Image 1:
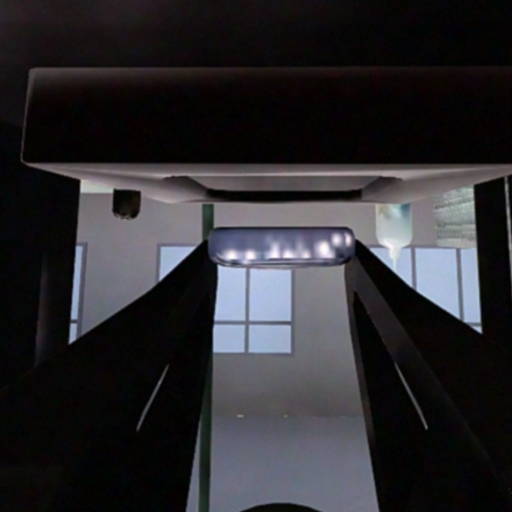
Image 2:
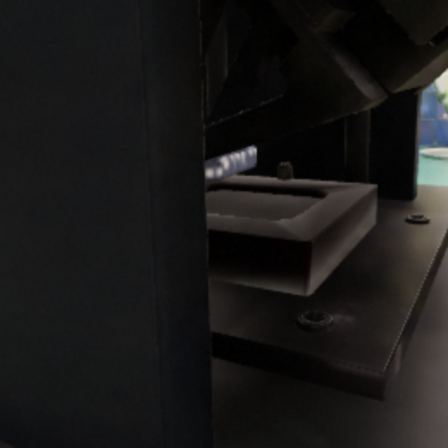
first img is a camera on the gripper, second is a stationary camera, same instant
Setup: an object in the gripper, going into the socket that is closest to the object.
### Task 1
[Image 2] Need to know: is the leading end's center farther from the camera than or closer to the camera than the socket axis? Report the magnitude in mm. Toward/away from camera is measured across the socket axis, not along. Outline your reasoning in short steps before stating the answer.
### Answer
Image 2: leading end at (189, 170), socket at (244, 198)
Image 1: leading end at (280, 228), socket at (283, 191)
Let g be the gap along the axis, d the offset away from image 2's camera, and s the offset to the right in image 2
s ≈ -20.0 mm
In image 2 it looks 10.8 mm out along the axis: 0.97 g + 0.22 d + 0.01 s = 10.8
In image 1 it looks -1.0 mm across the axis (right is positive): -0.87 d - 0.5 s = -1.0
Solving: g = 8.5 mm, d = 12.6 mm
Answer: Farther, 12.6 mm
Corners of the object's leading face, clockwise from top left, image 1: (204, 226), (360, 226), (331, 228), (224, 229)
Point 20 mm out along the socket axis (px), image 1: (283, 275)
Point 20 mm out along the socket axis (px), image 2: (243, 142)
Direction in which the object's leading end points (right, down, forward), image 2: [0.04, 0.98, 0.21]
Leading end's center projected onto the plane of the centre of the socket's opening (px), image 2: (189, 192)
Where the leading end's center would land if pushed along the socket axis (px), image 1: (280, 200)

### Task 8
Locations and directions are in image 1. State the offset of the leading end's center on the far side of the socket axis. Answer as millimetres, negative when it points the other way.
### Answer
23.6

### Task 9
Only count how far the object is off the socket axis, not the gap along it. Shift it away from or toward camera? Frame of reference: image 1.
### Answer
Toward
